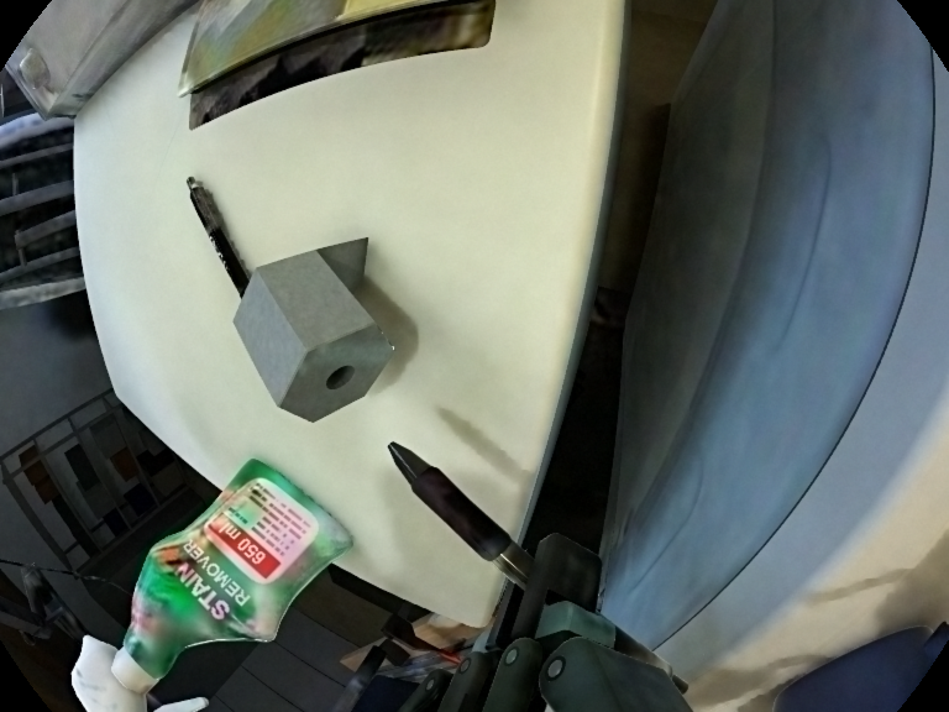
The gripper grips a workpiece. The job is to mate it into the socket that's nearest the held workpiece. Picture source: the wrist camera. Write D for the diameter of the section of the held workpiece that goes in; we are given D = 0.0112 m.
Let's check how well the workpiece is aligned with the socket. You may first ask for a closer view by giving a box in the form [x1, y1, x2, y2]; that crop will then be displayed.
[240, 280, 510, 550]
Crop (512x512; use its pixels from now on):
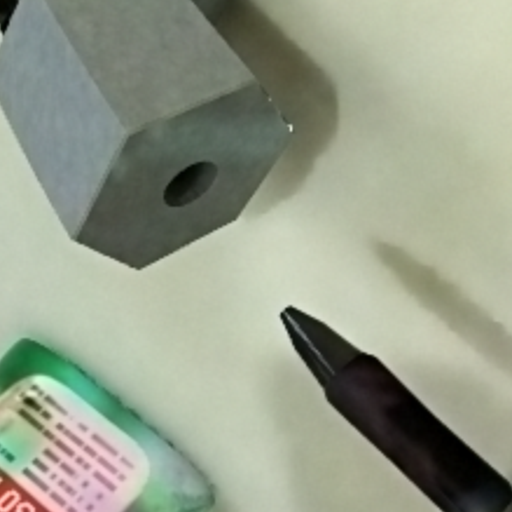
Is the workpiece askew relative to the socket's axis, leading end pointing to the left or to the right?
left
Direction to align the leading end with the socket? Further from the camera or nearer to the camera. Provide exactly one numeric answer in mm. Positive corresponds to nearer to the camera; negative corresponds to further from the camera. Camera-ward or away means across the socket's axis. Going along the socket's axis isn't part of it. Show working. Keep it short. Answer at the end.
Leading end at [285, 310], socket at [190, 184]
Gap along the axis ≈ 30.2 mm
Pushed straight in, it lands at [190, 184]
Its miss has a component of 0.3 px further from the camera
Scale that way ≈ 2.66 px/mm
Offset = 0.3 / 2.66 = 0.1 mm
Final answer: 0.1
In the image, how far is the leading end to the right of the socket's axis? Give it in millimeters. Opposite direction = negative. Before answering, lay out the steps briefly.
Leading end at [285, 310], socket at [190, 184]
Gap along the axis ≈ 30.2 mm
Pushed straight in, it lands at [190, 184]
Its miss has a component of 0.3 px to the left
Scale that way ≈ 5.33 px/mm
Offset = 0.3 / 5.33 = 0.1 mm
Final answer: -0.1
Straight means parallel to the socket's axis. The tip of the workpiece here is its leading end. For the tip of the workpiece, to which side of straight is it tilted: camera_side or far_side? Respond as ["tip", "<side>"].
["tip", "camera_side"]
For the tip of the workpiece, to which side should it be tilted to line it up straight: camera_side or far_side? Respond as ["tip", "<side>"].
["tip", "far_side"]
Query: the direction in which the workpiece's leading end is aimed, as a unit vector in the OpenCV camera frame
[-0.72, -0.66, 0.23]
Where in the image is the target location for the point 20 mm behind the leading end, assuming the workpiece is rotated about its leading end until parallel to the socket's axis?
[359, 401]
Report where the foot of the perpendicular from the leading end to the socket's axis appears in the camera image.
[285, 310]
